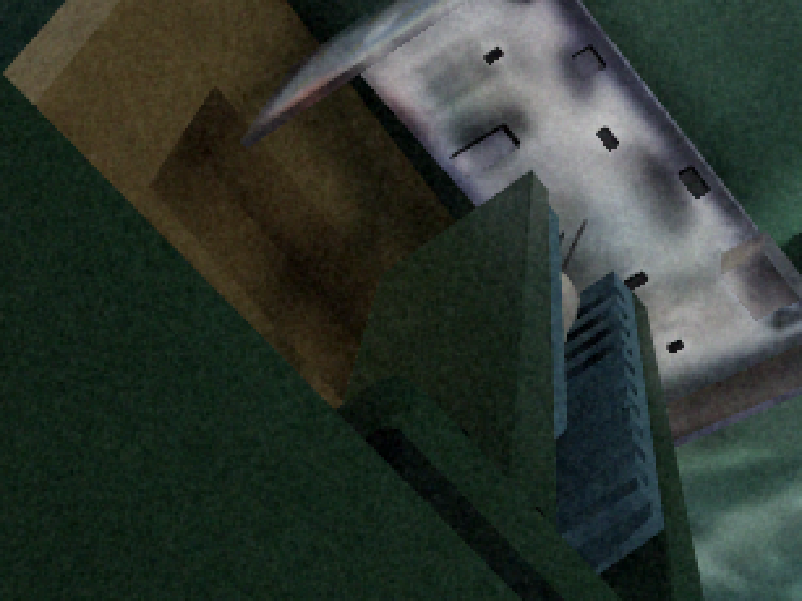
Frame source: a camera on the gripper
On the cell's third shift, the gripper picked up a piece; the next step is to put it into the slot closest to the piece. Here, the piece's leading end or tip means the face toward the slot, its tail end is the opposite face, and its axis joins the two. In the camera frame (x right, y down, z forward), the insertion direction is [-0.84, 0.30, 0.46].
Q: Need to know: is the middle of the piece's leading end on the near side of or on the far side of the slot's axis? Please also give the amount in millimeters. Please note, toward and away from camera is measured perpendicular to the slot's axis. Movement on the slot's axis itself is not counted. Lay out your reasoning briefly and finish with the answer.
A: Leading end at (434, 283), slot at (343, 318)
Gap along the axis ≈ 13.1 mm
Pushed straight in, it lands at (362, 307)
Its miss has a component of 21.2 px to the far side
Scale that way ≈ 4.21 px/mm
Offset = 21.2 / 4.21 = 5.0 mm
Answer: far side, 5.0 mm

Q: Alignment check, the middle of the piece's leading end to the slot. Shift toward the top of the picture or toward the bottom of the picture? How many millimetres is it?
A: down, 0.6 mm

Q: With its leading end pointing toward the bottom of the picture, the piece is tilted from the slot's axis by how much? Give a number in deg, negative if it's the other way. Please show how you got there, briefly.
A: Leading end at (434, 283)
30 mm back along its center line: (605, 189)
If it were straight, that would be at (618, 220)
The difference has a component of 33.7 px toward the top of the picture
At about 7.68 px/mm, that's 33.7 / 7.68 = 4.4 mm
Its tail end leans asin(4.4 / 30) = 8° that way, so its leading end points toward the bottom of the picture
Answer: 8

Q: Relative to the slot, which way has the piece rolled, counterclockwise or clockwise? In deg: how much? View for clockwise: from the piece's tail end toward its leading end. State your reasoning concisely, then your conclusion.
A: Across its leading end, its midline runs from (267, 101) to (581, 443)
Matched to the slot, that would run from (261, 111) to (583, 431)
So it's rolled about 4° clockwise
Answer: clockwise, 4°
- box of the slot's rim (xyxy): [148, 84, 494, 533]
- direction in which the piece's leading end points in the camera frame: [-0.78, 0.44, 0.45]
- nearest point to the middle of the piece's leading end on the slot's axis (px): (417, 294)
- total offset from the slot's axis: 5.1 mm
